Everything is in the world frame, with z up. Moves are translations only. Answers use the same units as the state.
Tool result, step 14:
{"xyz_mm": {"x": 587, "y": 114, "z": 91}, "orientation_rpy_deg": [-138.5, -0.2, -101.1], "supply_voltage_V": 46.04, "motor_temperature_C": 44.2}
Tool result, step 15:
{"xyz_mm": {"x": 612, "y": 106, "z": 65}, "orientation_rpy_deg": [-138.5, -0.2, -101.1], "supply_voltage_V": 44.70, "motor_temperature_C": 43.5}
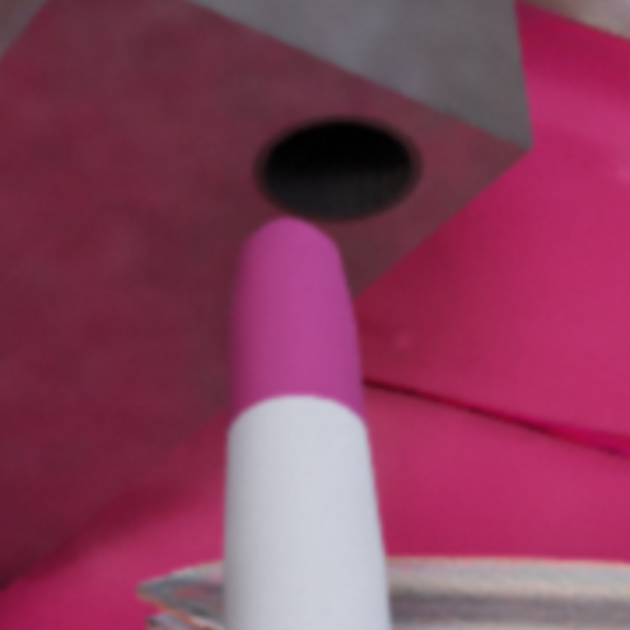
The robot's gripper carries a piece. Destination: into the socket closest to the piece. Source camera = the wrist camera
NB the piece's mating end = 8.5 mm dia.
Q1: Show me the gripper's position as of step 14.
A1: {"x": 587, "y": 114, "z": 91}

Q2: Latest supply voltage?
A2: 44.70 V

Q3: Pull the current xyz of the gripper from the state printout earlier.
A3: {"x": 612, "y": 106, "z": 65}
